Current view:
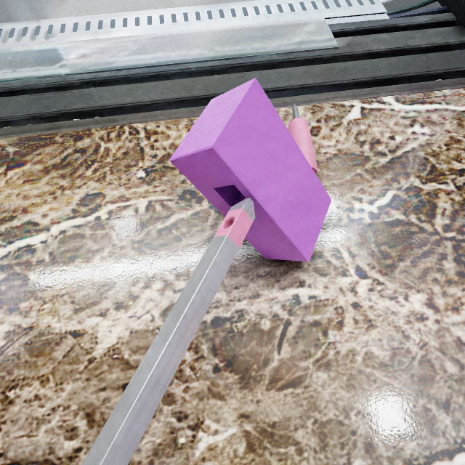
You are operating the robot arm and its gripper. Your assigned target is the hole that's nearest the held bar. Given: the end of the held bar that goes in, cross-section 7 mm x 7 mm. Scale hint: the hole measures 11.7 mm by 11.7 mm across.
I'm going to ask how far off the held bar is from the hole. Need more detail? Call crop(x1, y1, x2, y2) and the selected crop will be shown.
crop(190, 110, 340, 260)
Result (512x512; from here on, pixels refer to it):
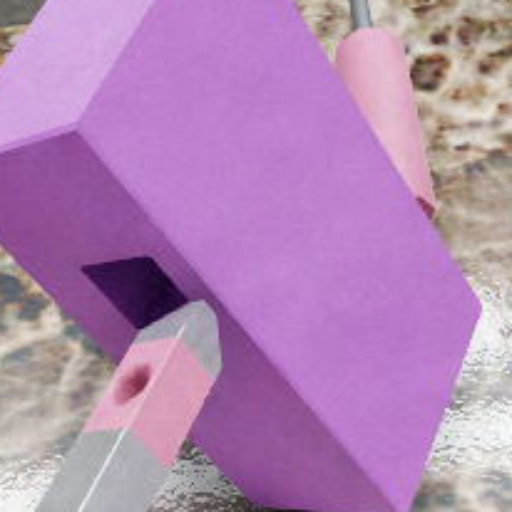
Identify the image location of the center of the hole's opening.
(143, 295)
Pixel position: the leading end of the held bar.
(202, 309)
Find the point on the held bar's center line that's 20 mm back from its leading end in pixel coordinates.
(123, 452)
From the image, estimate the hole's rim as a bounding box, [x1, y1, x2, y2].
[78, 254, 209, 330]
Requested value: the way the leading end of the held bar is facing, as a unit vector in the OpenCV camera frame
[0.42, -0.76, 0.50]
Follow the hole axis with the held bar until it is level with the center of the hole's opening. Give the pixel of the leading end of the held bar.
(210, 293)
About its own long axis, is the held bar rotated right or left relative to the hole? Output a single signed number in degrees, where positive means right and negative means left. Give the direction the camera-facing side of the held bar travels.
-2
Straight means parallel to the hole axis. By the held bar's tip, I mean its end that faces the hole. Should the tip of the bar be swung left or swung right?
It should be swung left.
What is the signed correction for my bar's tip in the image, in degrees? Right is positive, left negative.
-2°
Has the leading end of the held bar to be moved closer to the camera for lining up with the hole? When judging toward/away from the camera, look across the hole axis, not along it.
No
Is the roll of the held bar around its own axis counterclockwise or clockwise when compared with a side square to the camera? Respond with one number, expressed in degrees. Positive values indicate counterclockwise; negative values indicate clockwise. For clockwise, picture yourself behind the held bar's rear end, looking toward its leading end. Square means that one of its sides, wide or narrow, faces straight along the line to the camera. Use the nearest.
-35
